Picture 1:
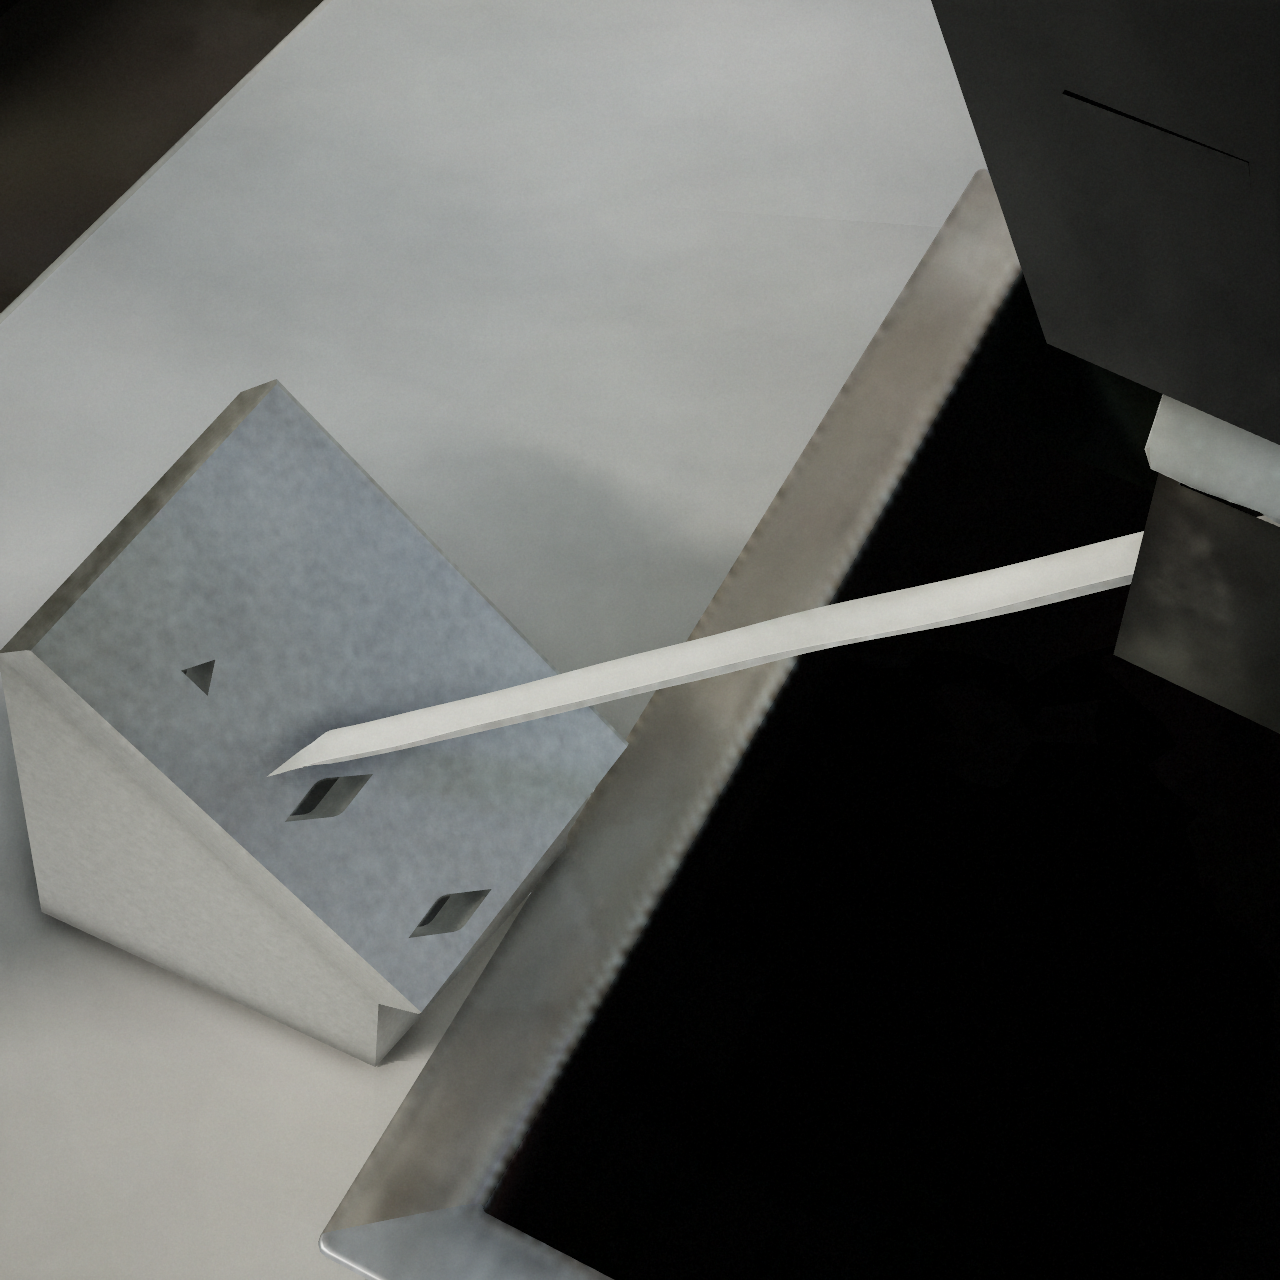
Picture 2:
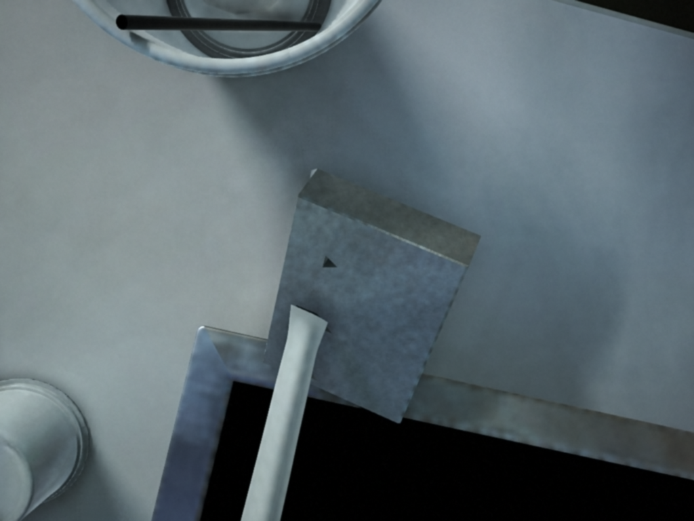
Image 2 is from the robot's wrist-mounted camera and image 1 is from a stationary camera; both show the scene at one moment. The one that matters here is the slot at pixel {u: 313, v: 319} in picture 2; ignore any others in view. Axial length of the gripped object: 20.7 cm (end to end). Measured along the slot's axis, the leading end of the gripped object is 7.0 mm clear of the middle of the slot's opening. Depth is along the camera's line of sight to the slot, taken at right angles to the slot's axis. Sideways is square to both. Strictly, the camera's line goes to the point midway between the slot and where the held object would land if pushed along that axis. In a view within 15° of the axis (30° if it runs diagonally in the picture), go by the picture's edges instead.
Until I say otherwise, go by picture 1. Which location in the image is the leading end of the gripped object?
(299, 753)
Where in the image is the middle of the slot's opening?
(329, 797)
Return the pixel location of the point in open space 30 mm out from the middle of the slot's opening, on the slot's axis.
(418, 803)
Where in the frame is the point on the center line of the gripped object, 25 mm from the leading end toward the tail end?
(406, 728)
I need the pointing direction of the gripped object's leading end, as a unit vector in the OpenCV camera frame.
[-0.66, 0.16, 0.73]
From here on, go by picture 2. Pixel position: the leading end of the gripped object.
(310, 313)
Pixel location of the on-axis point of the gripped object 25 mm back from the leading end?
(294, 379)
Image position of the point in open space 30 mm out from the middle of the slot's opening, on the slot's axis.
(274, 385)
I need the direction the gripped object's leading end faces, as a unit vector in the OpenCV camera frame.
[0.14, -0.71, 0.69]
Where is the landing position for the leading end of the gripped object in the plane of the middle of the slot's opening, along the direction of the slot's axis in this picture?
(318, 298)
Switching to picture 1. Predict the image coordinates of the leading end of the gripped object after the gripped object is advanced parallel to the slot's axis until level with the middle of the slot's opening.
(281, 752)
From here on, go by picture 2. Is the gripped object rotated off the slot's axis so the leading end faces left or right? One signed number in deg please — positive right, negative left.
-13.8
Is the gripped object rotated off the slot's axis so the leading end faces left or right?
Left
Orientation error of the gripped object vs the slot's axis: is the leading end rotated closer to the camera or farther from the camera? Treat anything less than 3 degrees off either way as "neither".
neither
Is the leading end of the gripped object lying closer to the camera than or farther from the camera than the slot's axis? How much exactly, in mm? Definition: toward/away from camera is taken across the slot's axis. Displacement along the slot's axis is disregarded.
9 mm closer
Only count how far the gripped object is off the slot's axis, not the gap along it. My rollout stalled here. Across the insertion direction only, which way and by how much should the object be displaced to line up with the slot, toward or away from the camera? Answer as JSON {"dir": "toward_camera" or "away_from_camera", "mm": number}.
{"dir": "away_from_camera", "mm": 9}
